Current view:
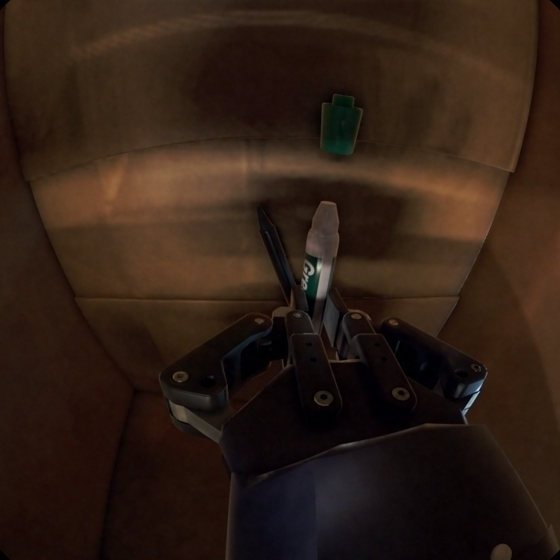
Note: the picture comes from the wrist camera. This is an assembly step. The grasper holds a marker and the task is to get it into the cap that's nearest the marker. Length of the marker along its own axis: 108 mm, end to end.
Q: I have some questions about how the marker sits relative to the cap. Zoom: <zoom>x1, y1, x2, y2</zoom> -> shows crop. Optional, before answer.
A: <zoom>270, 120, 470, 320</zoom>
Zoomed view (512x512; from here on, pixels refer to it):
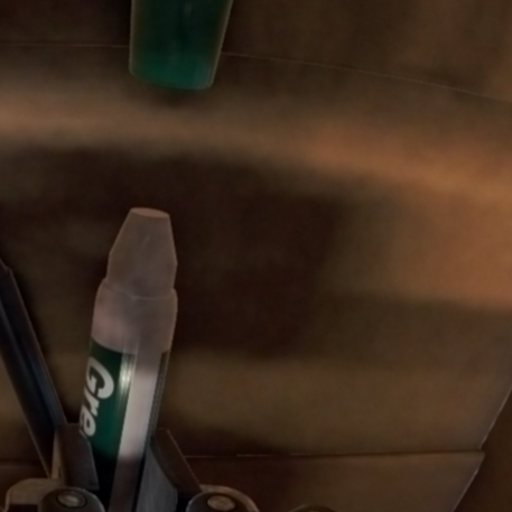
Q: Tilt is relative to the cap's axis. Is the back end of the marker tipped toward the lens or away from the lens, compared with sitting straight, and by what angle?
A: Toward the lens, 13°
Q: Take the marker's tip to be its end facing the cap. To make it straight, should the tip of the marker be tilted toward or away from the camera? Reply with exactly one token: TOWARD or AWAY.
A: TOWARD
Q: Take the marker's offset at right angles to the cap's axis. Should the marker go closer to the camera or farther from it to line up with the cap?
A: Farther
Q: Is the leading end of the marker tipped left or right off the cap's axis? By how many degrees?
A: left, 1 degree
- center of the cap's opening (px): [170, 77]
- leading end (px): [149, 212]
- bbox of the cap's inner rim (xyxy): [133, 67, 207, 87]
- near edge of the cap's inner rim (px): [169, 85]
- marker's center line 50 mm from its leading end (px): [117, 421]
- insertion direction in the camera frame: [0.06, -0.75, -0.66]
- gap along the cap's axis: 28.7 mm
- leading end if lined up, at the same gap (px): [150, 207]
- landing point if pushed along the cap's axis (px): [170, 80]
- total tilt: 13 degrees
